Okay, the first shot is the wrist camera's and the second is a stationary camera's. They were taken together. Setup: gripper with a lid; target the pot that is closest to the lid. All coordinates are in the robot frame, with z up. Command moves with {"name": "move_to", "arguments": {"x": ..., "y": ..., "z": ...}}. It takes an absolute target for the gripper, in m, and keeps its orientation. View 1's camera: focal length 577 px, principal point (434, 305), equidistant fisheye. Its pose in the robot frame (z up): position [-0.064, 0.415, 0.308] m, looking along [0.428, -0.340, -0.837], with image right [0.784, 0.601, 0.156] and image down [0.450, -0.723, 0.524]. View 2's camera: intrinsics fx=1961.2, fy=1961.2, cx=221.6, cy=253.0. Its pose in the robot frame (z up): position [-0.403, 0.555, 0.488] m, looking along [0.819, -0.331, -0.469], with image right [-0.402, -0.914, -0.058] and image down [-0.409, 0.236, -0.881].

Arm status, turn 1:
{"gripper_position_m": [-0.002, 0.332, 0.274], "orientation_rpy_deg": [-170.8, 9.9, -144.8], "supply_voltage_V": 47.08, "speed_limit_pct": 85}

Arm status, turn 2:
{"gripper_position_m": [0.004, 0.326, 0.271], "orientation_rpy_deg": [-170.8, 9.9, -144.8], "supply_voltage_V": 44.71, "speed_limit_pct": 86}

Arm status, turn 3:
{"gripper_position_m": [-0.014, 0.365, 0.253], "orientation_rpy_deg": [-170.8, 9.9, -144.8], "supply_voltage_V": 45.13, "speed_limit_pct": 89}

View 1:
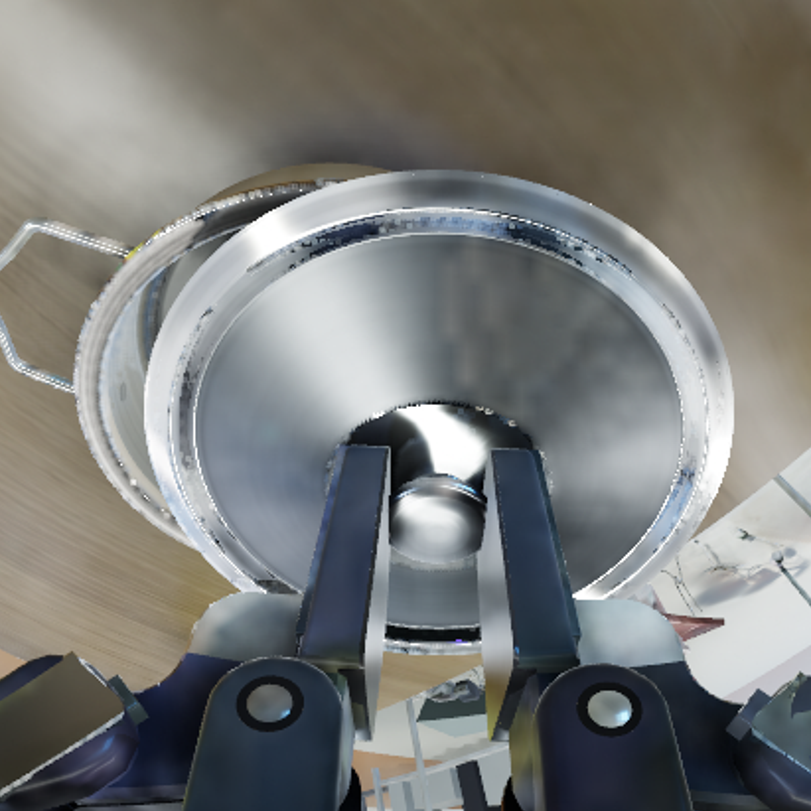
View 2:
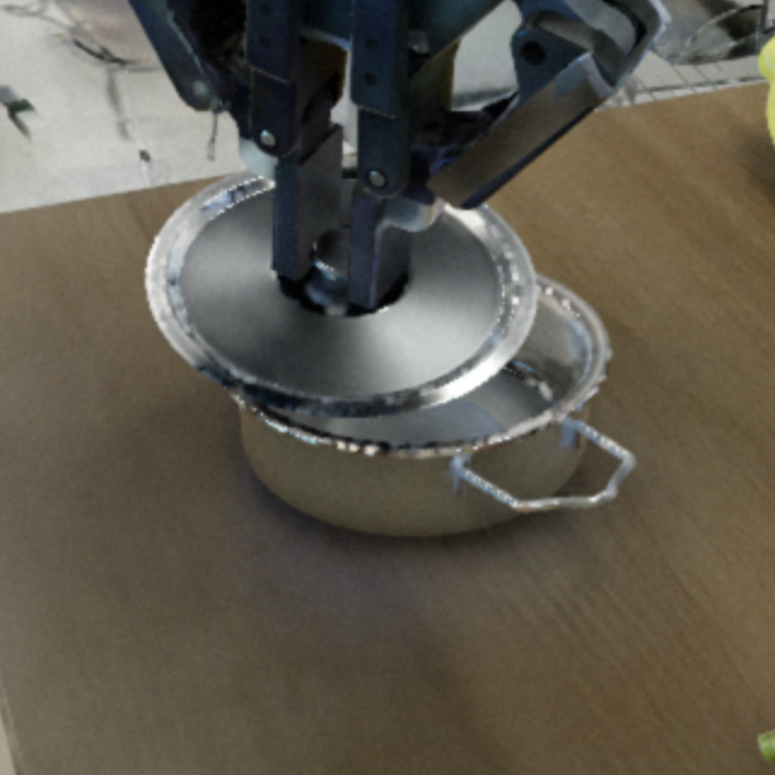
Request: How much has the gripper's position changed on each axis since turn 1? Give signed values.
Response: [-0.012, 0.033, -0.021]
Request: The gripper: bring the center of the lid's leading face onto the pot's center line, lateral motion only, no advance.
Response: {"name": "move_to", "arguments": {"x": -0.024, "y": 0.351, "z": 0.253}}
